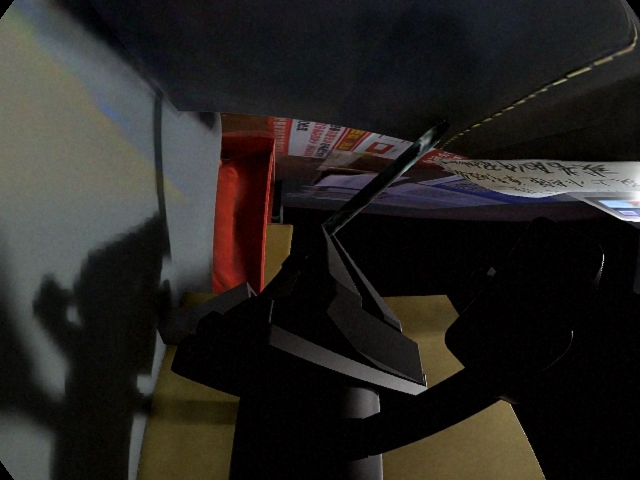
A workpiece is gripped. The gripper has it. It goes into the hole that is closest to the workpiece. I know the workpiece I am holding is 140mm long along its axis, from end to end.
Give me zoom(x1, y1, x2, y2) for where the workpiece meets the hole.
zoom(210, 230, 310, 330)
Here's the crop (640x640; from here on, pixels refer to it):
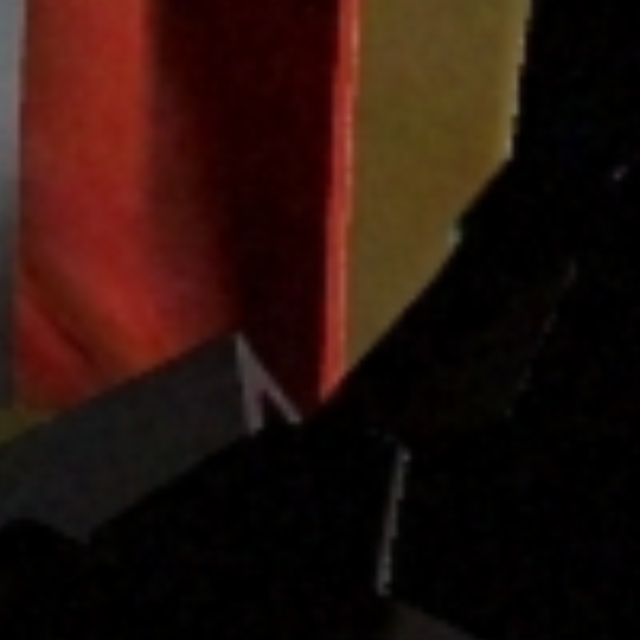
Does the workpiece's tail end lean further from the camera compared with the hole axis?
No
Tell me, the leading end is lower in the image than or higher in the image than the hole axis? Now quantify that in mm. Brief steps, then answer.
Leading end at (470, 247), hole at (283, 436)
Gap along the axis ≈ 25.5 mm
Pushed straight in, it lands at (261, 352)
Its miss has a component of 84.8 px toward the top of the picture
Scale that way ≈ 9.55 px/mm
Offset = 84.8 / 9.55 = 8.9 mm
So: Higher, 8.9 mm
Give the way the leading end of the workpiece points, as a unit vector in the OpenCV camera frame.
[-0.71, 0.62, 0.32]
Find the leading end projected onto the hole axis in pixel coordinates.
(502, 327)
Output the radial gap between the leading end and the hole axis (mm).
12.0 mm
